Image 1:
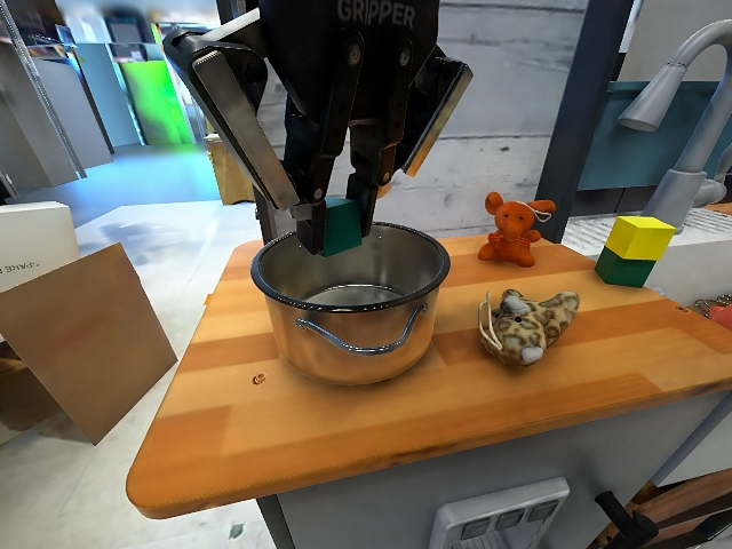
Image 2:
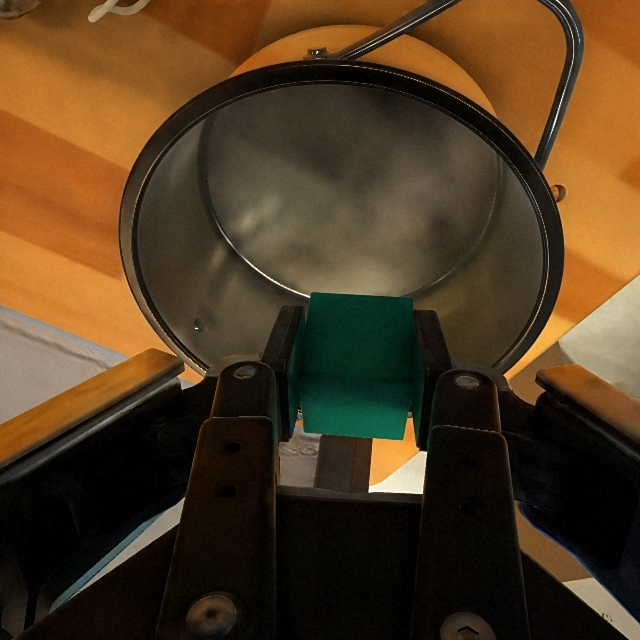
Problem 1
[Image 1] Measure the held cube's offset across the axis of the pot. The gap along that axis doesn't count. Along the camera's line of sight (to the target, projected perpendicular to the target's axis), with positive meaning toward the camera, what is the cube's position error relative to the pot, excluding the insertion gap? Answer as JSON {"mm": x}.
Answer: {"mm": -2.8}
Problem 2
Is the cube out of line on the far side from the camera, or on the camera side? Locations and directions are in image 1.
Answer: On the far side from the camera, 2.8 mm.
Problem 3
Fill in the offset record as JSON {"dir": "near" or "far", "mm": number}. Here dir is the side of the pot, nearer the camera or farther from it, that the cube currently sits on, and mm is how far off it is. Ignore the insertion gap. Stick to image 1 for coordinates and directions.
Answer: {"dir": "far", "mm": 2.8}
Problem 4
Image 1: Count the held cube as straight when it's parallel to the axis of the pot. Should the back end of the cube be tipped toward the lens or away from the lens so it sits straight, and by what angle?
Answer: Toward the lens, 5°
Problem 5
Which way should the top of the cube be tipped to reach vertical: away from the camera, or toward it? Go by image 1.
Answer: toward
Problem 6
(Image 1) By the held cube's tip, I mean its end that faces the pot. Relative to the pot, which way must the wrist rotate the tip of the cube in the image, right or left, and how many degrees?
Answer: Left, 4 degrees
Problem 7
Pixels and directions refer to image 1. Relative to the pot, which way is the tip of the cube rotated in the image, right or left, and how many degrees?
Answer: Right, 4 degrees
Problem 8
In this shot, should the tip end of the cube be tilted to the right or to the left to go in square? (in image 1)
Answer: It should be tilted to the left.
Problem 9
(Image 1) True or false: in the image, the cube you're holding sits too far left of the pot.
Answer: True
